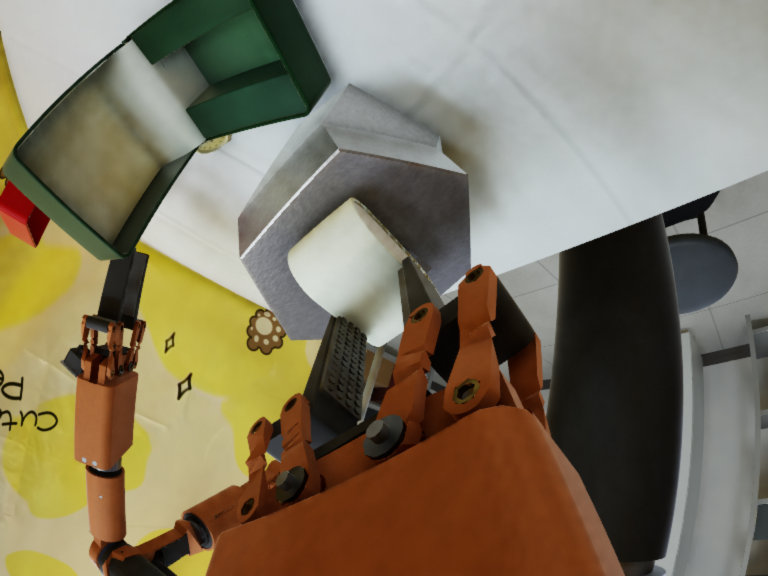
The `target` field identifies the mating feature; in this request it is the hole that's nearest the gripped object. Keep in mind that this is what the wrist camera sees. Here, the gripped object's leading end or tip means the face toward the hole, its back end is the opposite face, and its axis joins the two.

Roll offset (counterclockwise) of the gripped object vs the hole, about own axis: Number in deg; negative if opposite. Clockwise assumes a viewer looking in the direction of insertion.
-5

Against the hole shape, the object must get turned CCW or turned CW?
CCW

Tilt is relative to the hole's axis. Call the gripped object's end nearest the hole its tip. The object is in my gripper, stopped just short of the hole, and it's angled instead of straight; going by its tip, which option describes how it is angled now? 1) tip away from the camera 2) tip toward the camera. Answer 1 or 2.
1

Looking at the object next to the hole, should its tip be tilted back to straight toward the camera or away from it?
Its tip should be tilted back toward the camera.

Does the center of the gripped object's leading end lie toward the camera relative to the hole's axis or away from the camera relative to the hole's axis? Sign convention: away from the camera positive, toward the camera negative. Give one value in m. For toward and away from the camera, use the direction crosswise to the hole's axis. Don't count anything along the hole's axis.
-0.013

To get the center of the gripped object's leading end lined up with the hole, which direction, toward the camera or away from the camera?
away
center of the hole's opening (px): [371, 264]
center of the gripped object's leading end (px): [363, 257]
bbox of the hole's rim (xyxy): [299, 205, 432, 309]
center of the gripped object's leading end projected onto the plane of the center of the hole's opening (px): [360, 251]
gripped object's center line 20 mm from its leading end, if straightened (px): [374, 280]
